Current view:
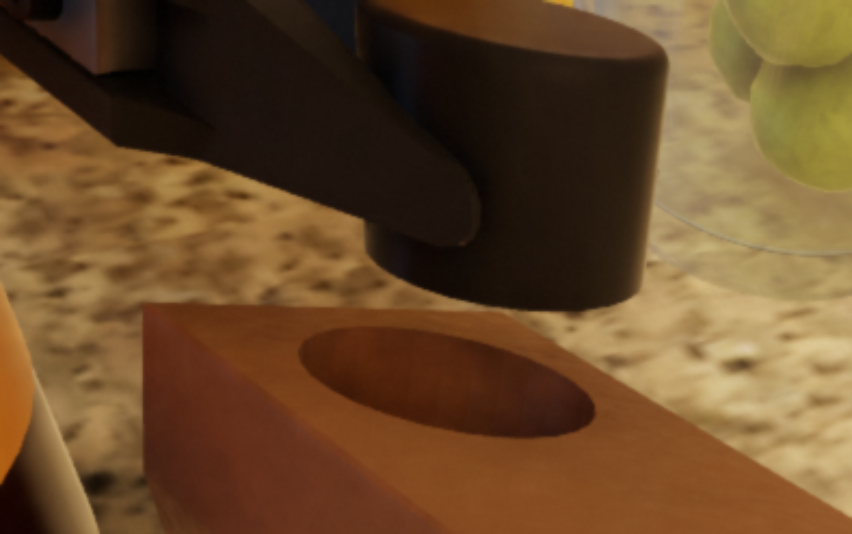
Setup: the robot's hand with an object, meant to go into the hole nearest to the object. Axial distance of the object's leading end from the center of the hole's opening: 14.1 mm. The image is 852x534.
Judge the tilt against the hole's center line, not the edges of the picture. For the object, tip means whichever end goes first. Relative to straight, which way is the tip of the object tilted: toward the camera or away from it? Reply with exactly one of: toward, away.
away

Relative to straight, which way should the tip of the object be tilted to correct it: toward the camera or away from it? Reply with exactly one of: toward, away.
toward

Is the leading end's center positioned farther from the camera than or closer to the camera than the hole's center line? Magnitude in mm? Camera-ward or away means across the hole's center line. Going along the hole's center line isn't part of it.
4 mm farther

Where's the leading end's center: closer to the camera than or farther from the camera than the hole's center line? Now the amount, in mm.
4 mm farther

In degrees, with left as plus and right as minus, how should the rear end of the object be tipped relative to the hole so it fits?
-6°
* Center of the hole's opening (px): (453, 378)
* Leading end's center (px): (508, 257)
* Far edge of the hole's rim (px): (461, 337)
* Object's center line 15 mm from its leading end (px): (514, 114)
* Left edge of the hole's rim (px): (299, 345)
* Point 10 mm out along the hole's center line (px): (465, 293)
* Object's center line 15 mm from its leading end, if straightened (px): (529, 115)
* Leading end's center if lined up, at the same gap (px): (470, 255)
